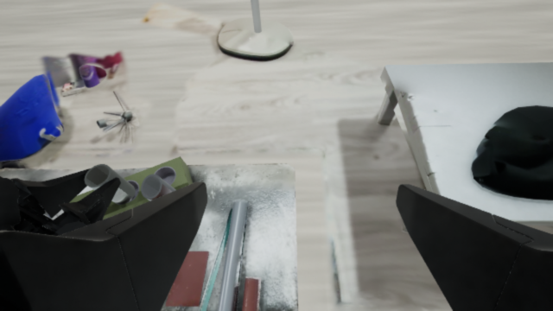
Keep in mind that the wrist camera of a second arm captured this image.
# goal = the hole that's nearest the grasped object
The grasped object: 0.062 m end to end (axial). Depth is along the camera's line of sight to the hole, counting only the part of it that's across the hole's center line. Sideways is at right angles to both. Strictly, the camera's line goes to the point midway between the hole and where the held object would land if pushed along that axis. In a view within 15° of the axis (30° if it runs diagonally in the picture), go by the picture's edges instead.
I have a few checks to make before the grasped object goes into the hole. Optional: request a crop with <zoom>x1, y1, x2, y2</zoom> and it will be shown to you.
<zoom>80, 130, 180, 230</zoom>
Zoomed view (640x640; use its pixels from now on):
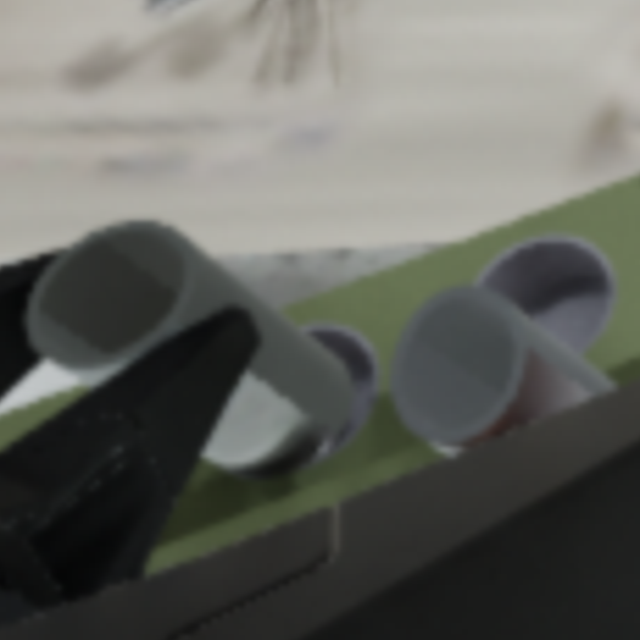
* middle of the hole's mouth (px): (301, 395)
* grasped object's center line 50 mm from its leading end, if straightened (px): (141, 326)
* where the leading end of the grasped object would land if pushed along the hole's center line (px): (307, 427)
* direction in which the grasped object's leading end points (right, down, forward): [0.01, 0.53, 0.85]
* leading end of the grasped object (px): (281, 412)
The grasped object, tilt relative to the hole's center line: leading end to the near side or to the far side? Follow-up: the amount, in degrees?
far side, 0.3°
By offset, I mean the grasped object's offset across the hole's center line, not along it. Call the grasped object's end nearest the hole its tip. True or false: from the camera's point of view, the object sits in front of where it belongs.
True
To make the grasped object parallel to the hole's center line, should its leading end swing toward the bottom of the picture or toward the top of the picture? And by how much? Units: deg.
up, 2.4°
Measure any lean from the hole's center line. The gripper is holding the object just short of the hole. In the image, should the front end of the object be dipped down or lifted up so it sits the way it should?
up
